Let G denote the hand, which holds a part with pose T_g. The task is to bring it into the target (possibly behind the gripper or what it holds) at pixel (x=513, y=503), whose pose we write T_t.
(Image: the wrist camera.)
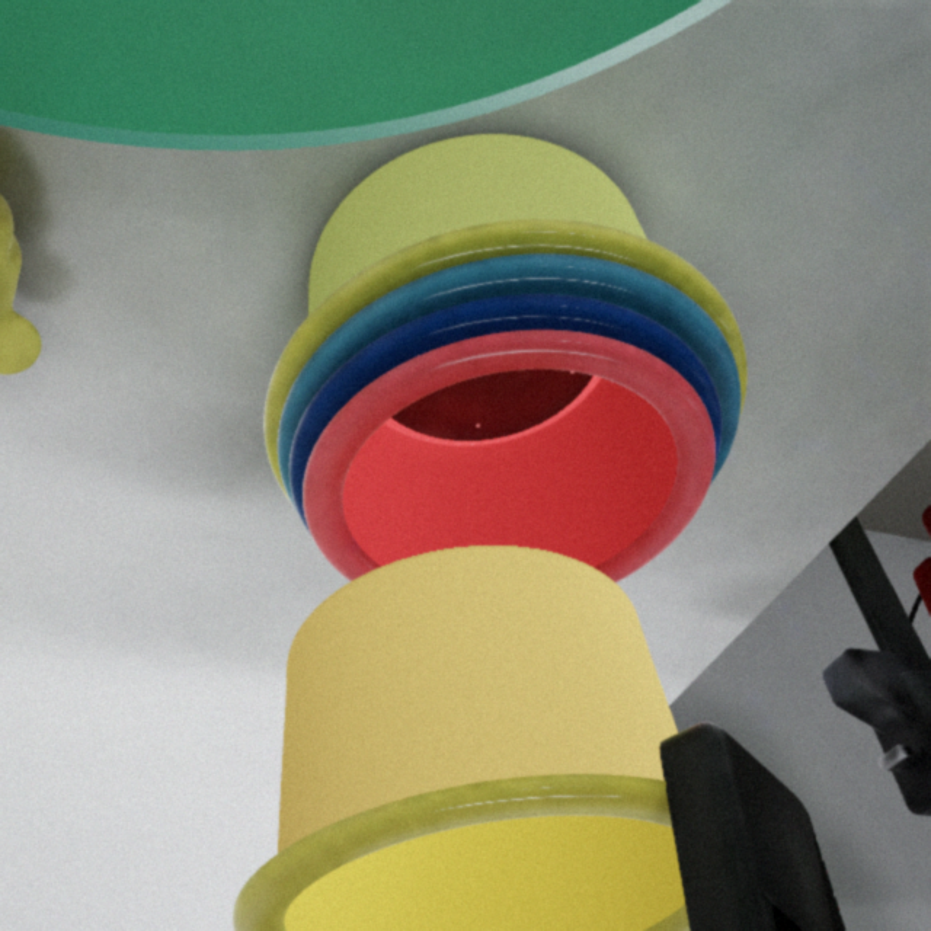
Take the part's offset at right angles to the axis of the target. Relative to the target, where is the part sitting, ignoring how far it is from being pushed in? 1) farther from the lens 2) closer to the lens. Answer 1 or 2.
1
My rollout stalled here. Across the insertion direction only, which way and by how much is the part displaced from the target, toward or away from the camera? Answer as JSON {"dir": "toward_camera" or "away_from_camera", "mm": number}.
{"dir": "away_from_camera", "mm": 4}
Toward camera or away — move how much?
4 mm toward the camera.
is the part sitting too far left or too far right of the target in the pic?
too far left
